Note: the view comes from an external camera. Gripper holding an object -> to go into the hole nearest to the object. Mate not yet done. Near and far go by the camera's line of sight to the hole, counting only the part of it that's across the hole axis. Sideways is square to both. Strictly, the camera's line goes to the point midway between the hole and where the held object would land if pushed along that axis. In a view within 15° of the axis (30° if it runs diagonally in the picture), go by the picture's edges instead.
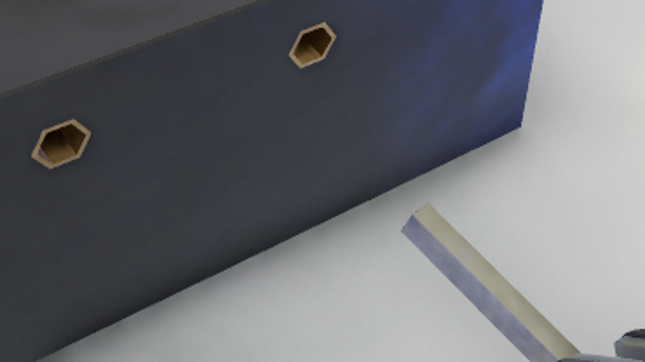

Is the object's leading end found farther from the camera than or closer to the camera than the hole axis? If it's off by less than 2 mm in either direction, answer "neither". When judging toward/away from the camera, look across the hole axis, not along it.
neither

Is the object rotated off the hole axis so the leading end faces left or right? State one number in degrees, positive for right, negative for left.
-2.7

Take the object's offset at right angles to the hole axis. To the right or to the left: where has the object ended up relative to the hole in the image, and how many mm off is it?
To the left, 5.3 mm

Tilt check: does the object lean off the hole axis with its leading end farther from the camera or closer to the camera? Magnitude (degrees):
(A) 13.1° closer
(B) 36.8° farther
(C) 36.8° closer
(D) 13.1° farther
A

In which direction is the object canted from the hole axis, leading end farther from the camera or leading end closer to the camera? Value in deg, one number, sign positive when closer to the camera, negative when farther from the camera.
+13.1
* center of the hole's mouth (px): [312, 45]
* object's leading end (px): [416, 219]
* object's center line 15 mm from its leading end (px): [503, 305]
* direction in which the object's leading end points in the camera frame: [-0.69, -0.63, 0.36]
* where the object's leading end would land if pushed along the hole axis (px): [285, 73]
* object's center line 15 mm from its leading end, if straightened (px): [492, 303]
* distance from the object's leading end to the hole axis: 5.3 mm
